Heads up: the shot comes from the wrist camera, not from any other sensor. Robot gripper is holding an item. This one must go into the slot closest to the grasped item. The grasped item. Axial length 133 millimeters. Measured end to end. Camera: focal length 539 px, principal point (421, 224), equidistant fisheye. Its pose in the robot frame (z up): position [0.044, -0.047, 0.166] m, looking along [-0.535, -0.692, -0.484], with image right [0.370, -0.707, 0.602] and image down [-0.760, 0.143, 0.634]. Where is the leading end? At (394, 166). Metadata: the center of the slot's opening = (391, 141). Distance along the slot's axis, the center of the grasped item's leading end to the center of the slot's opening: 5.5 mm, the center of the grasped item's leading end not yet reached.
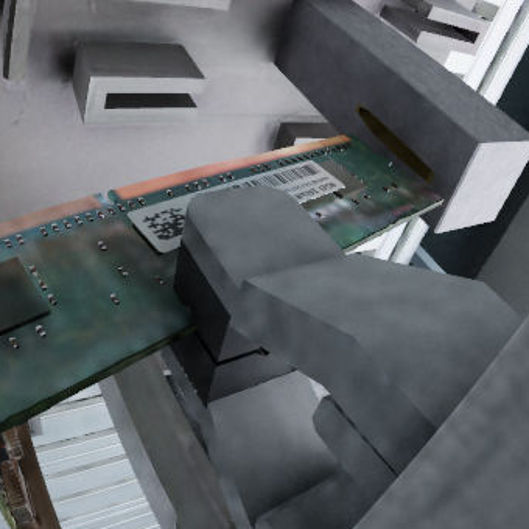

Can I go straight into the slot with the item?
Not yet. Tilt the item's rear end 7° up in the image and 16° away from the camera, pivoting on its leading end. Shift the item 6.8 mm up in the image and 6.8 mm away from the camera. Then slide it straight in.
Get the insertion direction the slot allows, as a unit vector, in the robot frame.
[0.00, -1.00, 0.00]
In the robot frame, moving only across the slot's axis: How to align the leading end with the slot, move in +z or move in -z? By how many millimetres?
9.5 mm -z
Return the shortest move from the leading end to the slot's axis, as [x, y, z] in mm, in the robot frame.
[1.3, 0.0, -9.5]
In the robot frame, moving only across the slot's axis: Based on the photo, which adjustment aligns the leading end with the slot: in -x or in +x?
+x
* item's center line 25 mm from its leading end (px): (335, 187)
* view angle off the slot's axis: 48°
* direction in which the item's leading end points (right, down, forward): [0.48, -0.26, 0.84]
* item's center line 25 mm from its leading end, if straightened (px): (312, 175)
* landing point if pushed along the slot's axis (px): (410, 165)
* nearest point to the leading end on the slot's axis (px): (375, 142)
